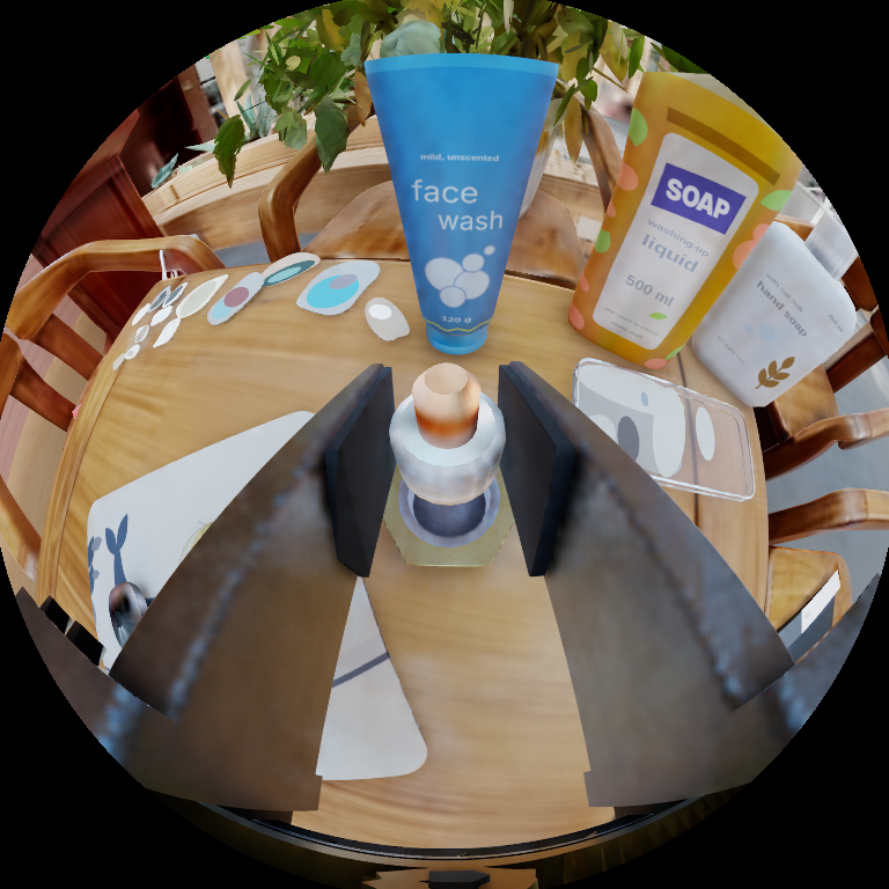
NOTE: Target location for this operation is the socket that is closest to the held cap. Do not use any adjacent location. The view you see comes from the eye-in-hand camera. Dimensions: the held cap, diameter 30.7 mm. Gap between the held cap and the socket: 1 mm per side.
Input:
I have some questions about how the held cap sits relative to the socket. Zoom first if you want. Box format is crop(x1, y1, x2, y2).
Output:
crop(330, 310, 580, 560)
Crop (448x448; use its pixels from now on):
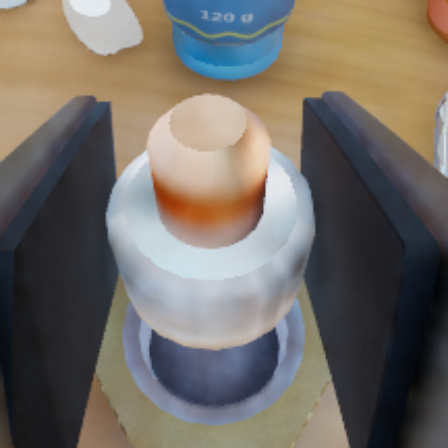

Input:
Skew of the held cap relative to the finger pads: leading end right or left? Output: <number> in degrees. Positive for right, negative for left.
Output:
1

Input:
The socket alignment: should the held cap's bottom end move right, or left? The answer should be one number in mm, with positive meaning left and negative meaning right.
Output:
0.1

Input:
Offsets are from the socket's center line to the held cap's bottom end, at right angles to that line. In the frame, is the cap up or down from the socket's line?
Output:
It's up from the line in the frame.

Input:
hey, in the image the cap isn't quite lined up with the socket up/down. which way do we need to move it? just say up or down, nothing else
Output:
down

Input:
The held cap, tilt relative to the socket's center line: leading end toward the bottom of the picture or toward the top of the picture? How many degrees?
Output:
Down, 9 deg

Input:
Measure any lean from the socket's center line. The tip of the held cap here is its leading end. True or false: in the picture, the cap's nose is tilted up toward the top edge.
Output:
False

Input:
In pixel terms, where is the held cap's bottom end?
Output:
[212, 264]

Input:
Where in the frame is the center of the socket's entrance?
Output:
[213, 333]

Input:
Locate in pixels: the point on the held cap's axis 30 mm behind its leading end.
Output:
[208, 153]

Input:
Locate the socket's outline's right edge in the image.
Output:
[287, 332]

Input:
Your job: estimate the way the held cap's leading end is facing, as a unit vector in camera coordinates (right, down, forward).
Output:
[0.03, 0.51, 0.86]

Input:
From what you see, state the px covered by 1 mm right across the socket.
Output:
4.5

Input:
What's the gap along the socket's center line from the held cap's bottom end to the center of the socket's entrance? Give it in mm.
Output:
Can't tell exactly when looking along the axis: roughly 22 to 36 mm. A side view would help.

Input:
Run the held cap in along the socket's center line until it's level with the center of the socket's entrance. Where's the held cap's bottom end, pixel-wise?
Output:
[214, 310]
